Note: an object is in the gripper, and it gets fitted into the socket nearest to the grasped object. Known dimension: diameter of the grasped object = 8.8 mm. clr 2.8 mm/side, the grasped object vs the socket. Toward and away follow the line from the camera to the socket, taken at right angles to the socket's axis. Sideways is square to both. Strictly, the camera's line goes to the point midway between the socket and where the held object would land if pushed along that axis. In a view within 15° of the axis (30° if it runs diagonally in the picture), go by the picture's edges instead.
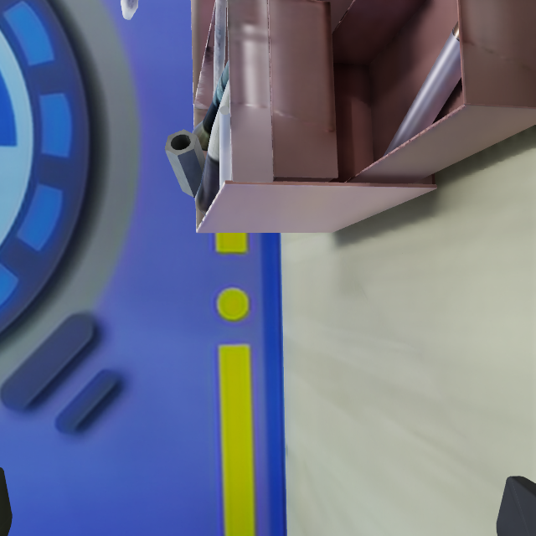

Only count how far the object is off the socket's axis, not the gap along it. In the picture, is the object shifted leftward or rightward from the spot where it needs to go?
It's shifted leftward.
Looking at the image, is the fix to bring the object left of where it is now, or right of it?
The fix is to bring it right.
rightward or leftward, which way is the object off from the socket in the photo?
leftward
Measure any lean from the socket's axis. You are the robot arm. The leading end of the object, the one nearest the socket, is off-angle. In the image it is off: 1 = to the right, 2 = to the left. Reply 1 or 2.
2
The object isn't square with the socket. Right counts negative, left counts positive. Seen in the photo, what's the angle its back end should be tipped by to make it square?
28°
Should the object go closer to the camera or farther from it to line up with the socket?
Closer
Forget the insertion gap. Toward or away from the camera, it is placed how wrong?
Too far away from the camera
